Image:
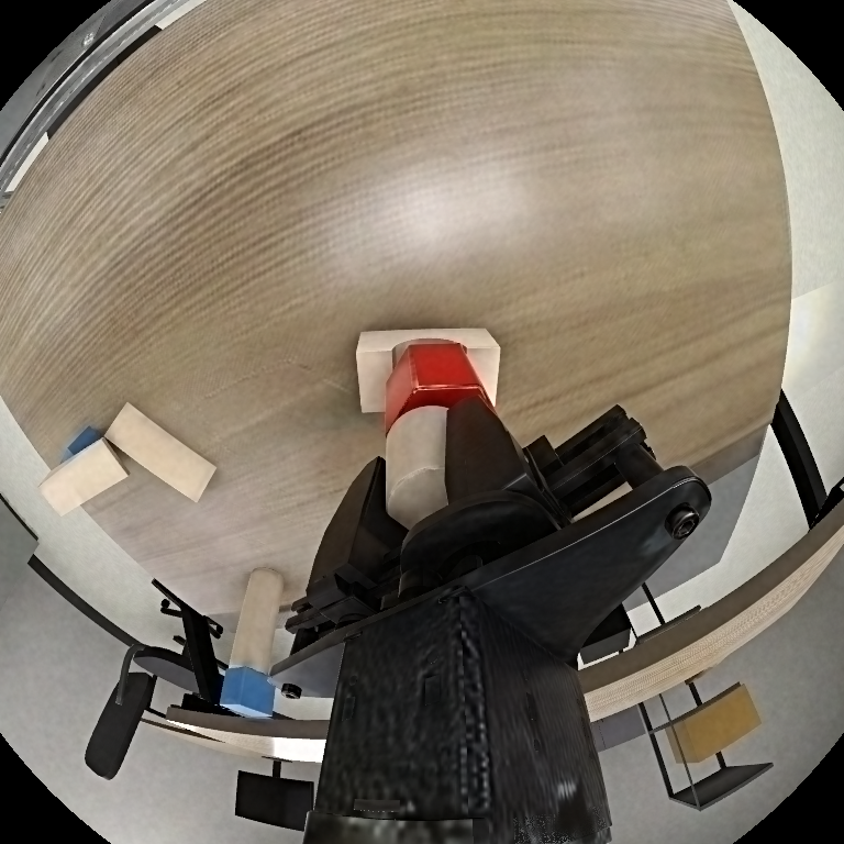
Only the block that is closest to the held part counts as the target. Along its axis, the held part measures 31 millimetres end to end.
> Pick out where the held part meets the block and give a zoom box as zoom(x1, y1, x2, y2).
zoom(310, 370, 550, 610)
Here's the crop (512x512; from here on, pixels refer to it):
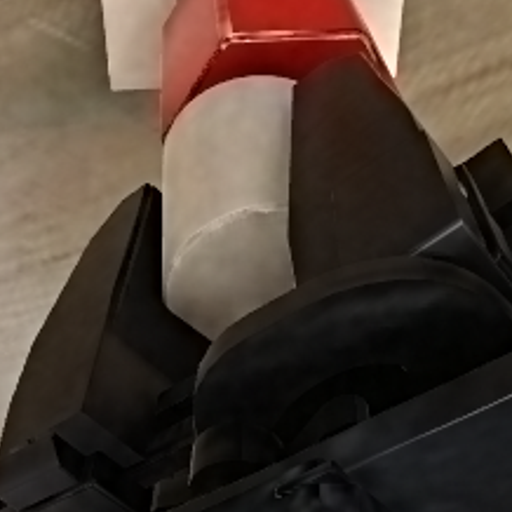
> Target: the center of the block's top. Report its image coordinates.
[291, 139]
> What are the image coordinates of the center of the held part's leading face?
[256, 154]
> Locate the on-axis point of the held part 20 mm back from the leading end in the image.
[270, 239]
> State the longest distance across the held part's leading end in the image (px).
185
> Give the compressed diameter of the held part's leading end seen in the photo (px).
151
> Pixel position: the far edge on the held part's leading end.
[272, 223]
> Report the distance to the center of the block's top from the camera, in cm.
12.3 cm
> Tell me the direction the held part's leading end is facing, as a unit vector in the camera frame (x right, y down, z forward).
[-0.07, -0.52, 0.85]
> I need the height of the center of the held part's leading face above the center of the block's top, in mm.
2.9
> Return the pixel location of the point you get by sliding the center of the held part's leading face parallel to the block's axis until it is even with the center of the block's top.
[254, 144]
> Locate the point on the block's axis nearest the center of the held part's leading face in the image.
[293, 150]
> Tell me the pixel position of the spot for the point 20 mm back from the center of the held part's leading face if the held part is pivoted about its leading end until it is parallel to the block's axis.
[271, 239]
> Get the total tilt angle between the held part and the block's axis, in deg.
0
